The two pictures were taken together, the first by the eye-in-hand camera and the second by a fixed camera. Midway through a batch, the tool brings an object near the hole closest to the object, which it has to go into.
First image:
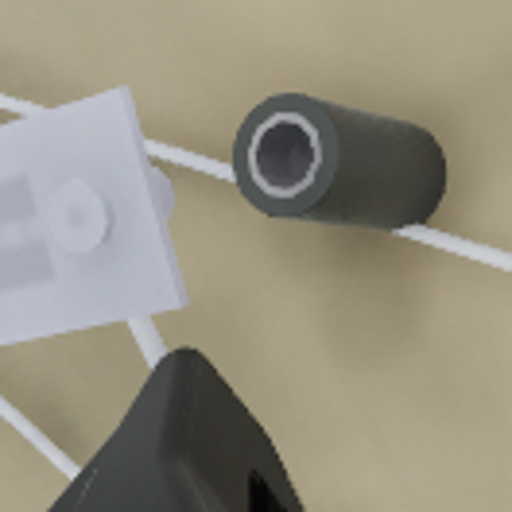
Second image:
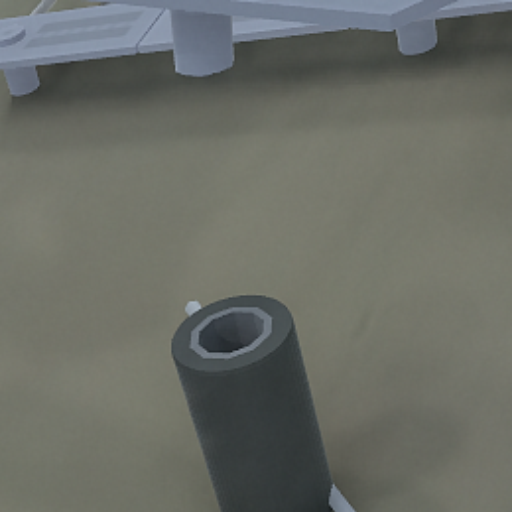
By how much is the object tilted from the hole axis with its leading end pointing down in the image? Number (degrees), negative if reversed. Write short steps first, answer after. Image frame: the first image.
Leading end at (148, 196)
10 mm back along its center line: (88, 214)
If it were straight, that would be at (83, 187)
The difference has a component of 25.3 px down in the image
At about 10.95 px/mm, that's 25.3 / 10.95 = 2.3 mm
Its back end leans asin(2.3 / 10) = 13° that way, so its leading end points up in the image
So: -13
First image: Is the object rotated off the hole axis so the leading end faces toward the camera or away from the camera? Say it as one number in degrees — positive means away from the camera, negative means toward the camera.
5
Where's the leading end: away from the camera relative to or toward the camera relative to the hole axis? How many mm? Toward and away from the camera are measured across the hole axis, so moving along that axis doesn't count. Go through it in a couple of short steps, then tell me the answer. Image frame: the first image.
The first image: leading end at (148, 196), hole at (284, 154)
The second image: leading end at (204, 66), hole at (230, 332)
Let g be the gap along the axis, d the offset away from the first image's camera, and s the offset downward in the first image
s ≈ 6.5 mm
In the first image it looks 12.1 mm out along the axis: 0.53 g + 0.85 d - 0.03 s = 12.1
In the second image it looks 27.9 mm out along the axis: 0.82 g - 0.54 d + 0.2 s = 27.9
Solving: g = 29.7 mm, d = -4.1 mm
So: toward, 4.1 mm
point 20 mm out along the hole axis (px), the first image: (183, 135)
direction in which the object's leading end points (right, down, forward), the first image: [0.56, -0.10, 0.82]
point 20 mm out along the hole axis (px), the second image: (190, 186)
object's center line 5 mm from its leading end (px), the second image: (201, 18)
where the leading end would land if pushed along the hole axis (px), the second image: (261, 291)
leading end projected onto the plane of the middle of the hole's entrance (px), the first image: (305, 217)
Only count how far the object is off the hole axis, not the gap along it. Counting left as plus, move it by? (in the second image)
4.6 mm
